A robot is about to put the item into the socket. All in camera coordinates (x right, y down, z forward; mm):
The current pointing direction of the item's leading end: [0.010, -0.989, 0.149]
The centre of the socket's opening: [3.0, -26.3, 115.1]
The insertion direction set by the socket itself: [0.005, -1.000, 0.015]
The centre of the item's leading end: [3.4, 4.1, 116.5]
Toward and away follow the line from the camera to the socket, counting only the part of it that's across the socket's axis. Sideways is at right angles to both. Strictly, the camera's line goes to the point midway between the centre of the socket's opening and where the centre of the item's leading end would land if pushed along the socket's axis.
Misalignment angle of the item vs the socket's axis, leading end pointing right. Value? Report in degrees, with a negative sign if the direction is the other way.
0
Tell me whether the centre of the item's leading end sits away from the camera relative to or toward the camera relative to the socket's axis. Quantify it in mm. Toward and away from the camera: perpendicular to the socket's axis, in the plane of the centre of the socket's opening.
Away, 2 mm
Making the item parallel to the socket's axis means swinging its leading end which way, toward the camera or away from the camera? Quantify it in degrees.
Toward, 8°
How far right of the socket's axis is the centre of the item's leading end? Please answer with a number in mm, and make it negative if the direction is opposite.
+1
